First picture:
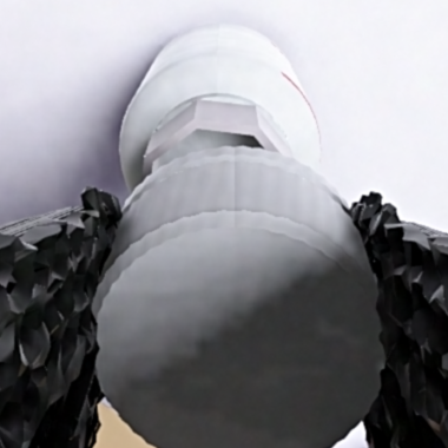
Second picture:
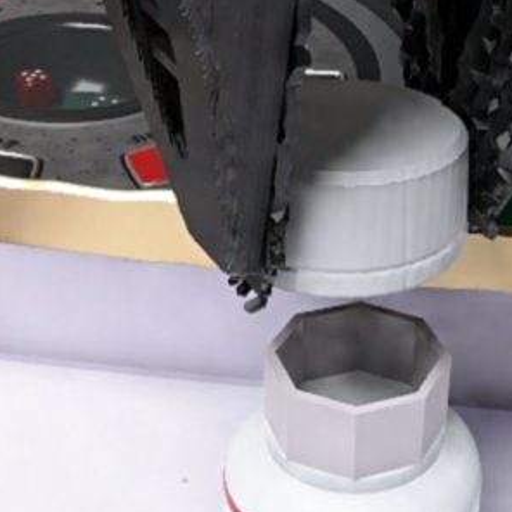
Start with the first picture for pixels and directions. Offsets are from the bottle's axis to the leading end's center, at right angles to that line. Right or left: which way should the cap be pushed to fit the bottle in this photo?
It should be pushed to the left.

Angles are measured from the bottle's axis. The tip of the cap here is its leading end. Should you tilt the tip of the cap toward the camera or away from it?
away

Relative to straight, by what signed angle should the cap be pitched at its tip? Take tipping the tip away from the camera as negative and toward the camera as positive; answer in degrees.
-4.7°

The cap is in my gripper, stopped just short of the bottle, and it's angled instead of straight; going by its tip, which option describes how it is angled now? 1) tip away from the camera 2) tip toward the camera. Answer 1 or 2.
2
